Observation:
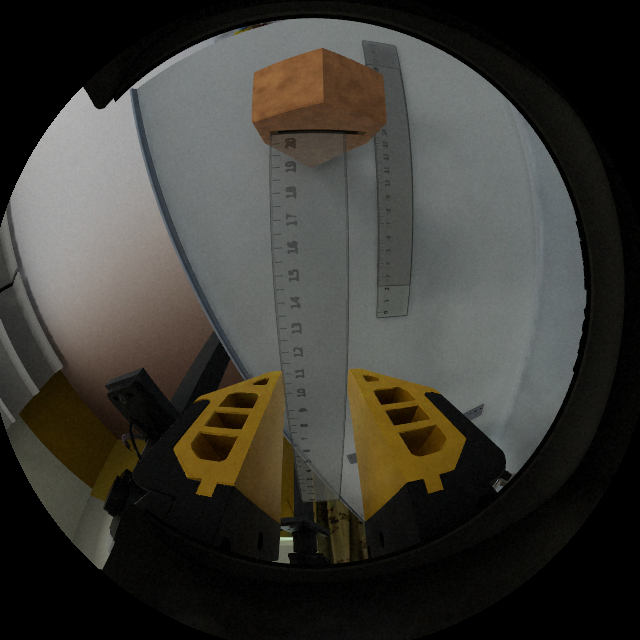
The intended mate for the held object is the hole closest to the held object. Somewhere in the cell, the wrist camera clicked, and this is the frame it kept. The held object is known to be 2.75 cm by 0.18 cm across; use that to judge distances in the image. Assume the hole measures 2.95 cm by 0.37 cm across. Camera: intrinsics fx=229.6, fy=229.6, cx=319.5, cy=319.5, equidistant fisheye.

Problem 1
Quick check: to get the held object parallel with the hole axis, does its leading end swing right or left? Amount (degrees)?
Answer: right, 0.4°
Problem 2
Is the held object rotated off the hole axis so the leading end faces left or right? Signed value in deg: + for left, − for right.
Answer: 0.4
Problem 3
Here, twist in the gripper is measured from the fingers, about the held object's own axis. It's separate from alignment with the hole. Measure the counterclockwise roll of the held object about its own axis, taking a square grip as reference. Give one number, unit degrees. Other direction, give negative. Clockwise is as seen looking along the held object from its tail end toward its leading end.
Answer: -1.6
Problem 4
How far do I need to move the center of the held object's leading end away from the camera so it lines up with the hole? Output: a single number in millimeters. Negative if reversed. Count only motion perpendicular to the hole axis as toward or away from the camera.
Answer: -0.4
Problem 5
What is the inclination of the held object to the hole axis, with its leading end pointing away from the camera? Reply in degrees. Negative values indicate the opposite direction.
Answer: 7.8
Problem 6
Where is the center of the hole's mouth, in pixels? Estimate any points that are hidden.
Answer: (318, 131)
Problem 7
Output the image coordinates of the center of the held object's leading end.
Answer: (307, 132)
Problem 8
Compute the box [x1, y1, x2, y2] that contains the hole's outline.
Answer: [277, 131, 358, 134]
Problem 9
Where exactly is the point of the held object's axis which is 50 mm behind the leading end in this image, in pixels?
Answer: (310, 260)
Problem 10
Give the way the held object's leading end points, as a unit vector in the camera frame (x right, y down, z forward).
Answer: [-0.02, -0.95, -0.31]
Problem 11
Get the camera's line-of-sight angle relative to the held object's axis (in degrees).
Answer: 61.3°
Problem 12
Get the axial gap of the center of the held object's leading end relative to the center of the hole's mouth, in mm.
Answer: 0.3 mm
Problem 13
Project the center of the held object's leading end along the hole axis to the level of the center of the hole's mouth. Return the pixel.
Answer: (307, 131)
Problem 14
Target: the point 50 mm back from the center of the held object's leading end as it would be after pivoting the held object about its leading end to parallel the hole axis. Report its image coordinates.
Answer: (309, 258)
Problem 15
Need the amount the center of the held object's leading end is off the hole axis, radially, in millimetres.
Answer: 3.9 mm
